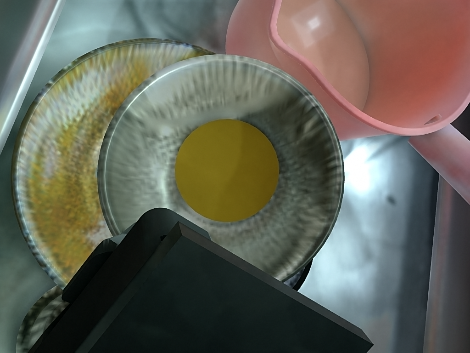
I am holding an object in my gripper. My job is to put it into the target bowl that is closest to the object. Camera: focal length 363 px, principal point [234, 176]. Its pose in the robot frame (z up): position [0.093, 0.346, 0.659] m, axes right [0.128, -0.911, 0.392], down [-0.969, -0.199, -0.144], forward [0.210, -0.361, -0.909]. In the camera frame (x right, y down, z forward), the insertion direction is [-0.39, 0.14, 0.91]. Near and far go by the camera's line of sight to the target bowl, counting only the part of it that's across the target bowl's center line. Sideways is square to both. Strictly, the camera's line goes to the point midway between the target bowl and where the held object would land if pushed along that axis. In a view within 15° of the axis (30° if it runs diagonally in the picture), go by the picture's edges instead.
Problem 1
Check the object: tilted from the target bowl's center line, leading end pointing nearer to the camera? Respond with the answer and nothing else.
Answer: No

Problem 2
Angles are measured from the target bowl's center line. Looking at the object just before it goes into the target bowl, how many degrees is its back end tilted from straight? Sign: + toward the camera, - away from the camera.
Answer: +20°

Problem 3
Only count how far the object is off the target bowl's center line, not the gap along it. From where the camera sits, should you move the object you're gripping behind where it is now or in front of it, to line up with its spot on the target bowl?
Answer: In front

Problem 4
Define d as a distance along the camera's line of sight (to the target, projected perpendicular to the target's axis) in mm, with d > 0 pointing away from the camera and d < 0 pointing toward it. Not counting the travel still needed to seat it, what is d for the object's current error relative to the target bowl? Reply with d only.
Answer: 19.1

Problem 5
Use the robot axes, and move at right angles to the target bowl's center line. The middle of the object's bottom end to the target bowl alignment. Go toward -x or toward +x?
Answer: +x

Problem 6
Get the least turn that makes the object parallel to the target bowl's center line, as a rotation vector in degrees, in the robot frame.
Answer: [21, 4, 0]

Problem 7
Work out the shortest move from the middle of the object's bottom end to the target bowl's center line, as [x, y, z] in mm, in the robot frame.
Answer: [2.7, 25.1, 0.0]

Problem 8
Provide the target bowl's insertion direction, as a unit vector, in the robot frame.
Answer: [0.00, 0.00, -1.00]
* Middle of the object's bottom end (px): [222, 183]
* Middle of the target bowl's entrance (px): [177, 174]
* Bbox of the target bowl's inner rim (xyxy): [20, 43, 294, 318]
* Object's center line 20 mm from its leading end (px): [222, 179]
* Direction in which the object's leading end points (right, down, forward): [-0.03, 0.14, 0.99]
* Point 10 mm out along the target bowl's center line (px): [181, 171]
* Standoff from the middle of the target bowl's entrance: 12.6 mm
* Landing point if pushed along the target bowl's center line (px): [215, 186]
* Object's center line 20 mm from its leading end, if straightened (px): [236, 179]
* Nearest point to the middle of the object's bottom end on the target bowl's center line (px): [182, 170]
